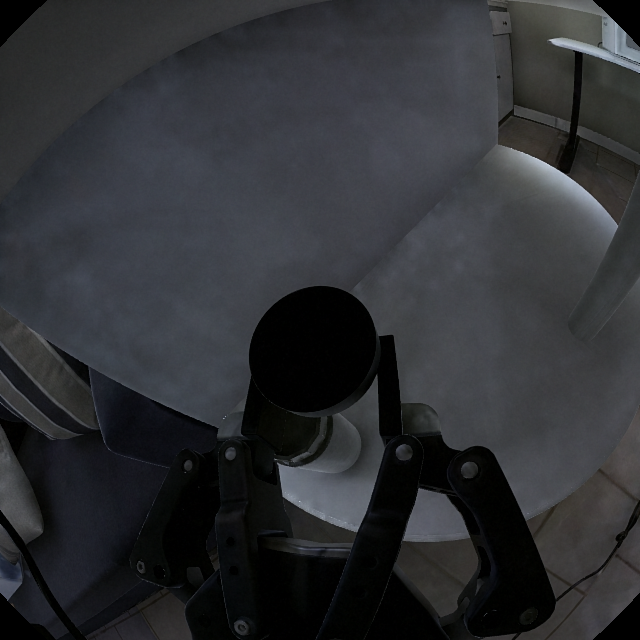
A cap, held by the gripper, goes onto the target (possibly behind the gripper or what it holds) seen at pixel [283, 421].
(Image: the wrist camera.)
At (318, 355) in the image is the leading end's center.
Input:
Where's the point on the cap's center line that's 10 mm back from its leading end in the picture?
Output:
(309, 344)
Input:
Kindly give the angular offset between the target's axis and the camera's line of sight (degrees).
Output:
28.4 degrees
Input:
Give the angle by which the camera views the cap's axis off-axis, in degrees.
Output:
27.9 degrees
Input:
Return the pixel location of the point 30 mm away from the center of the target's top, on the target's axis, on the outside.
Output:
(252, 405)
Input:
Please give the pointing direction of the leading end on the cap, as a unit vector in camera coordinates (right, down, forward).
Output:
[0.31, 0.45, 0.84]
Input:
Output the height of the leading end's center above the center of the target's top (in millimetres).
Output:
39 mm
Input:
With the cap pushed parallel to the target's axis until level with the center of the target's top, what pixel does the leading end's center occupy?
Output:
(344, 388)
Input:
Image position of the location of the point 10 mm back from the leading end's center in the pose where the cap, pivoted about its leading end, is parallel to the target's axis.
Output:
(309, 342)
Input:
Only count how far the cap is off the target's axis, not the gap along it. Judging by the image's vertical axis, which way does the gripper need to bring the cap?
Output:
Down
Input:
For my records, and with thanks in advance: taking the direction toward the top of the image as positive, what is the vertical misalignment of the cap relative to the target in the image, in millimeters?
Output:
+14 mm
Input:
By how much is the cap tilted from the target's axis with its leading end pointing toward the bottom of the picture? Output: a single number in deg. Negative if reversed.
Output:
-4.7
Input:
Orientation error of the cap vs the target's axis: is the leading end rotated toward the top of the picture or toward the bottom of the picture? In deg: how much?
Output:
Up, 4.7 degrees
